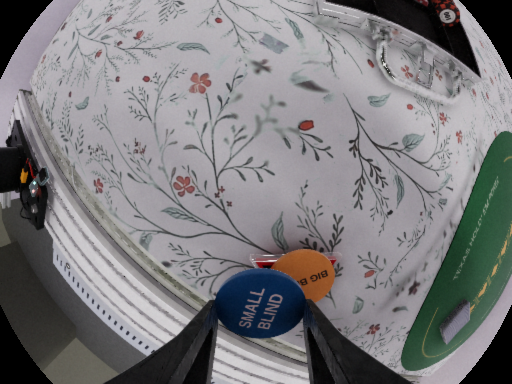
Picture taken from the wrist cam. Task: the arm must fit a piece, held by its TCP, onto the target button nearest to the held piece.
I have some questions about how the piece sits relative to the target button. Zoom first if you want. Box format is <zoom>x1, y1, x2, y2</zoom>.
<zoom>160, 160, 380, 380</zoom>
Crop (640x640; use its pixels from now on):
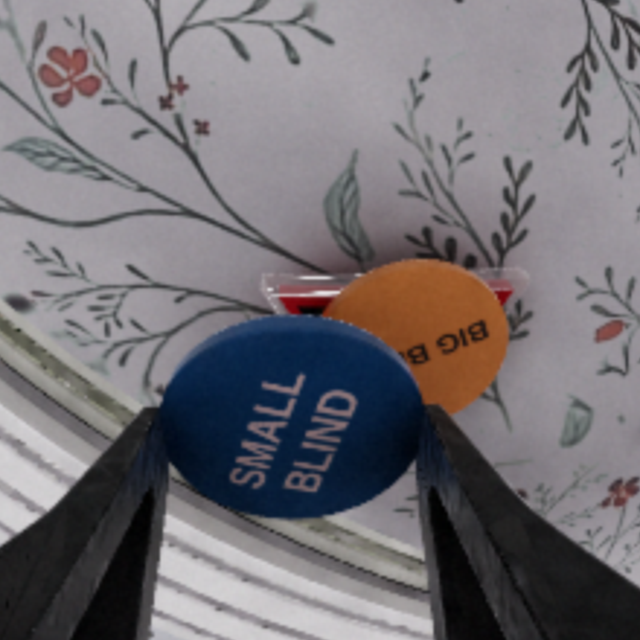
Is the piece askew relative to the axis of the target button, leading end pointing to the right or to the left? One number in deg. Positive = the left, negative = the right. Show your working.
Leading end at (292, 420)
10 mm back along its center line: (292, 455)
If it were straight, that would be at (290, 455)
The difference has a component of 1.4 px to the right
At about 5.71 px/mm, that's 1.4 / 5.71 = 0.2 mm
Its rear end leans asin(0.2 / 10) = 1° that way, so its leading end points to the left
=> 1
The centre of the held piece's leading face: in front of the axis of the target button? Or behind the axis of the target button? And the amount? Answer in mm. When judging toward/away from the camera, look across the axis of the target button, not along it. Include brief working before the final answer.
Leading end at (292, 420), target button at (414, 356)
Gap along the axis ≈ 30.2 mm
Pushed straight on, it lands at (295, 338)
Its miss has a component of 36.7 px toward the viewer
Scale that way ≈ 3.35 px/mm
Offset = 36.7 / 3.35 = 11.0 mm
=> in front, 11.0 mm
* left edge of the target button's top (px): (313, 372)
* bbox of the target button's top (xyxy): [313, 267, 509, 429]
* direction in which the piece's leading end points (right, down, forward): [0.02, -0.12, 0.99]
